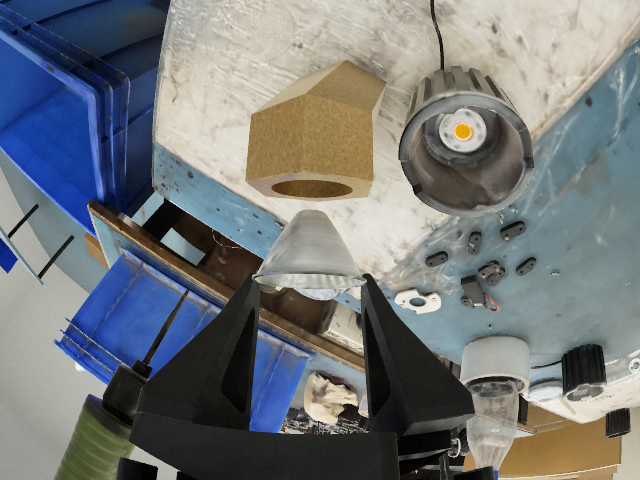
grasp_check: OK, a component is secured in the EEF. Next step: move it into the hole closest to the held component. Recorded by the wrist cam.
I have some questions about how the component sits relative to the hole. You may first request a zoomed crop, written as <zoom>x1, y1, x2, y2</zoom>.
<zoom>260, 170, 410, 320</zoom>
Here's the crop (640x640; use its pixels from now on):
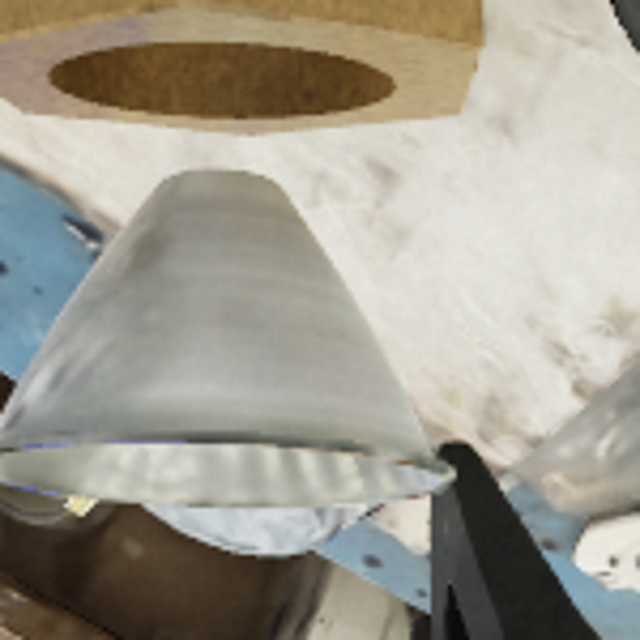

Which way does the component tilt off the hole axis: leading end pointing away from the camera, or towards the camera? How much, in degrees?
away, 12 degrees

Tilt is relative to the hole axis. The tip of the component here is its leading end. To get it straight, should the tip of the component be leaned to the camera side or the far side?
Lean it 12° to the camera side.

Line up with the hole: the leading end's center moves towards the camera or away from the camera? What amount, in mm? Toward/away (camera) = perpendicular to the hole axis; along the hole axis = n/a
towards, 1.6 mm

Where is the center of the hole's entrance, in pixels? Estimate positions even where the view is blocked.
x=221, y=85

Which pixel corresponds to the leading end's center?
x=220, y=191

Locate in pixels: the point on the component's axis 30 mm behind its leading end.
x=210, y=471

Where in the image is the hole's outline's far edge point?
x=220, y=118

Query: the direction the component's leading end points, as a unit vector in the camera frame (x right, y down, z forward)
[0.03, -0.96, 0.27]

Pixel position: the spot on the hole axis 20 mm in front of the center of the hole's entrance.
x=216, y=271

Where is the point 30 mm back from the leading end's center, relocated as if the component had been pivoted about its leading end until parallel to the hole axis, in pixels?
x=212, y=473

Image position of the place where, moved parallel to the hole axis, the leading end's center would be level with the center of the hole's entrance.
x=223, y=88
